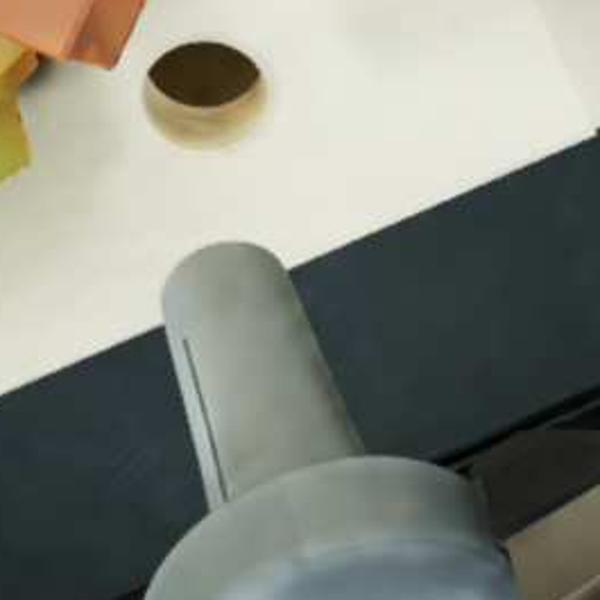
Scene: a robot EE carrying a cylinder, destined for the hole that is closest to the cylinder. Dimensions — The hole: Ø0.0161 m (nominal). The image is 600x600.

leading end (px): (224, 293)
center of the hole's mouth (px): (204, 97)
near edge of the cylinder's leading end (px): (223, 239)
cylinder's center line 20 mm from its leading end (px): (265, 412)
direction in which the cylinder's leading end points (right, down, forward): [-0.29, -0.54, 0.79]
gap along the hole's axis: 42.1 mm
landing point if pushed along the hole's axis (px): (217, 101)
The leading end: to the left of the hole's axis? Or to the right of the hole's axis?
right
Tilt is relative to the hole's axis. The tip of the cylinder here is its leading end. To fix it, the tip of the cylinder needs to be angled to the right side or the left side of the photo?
It needs to be angled to the right side.
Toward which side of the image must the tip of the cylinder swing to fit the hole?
Right
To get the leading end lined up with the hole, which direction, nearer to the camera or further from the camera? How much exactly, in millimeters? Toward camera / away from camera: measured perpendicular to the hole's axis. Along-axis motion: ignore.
0.6 mm nearer
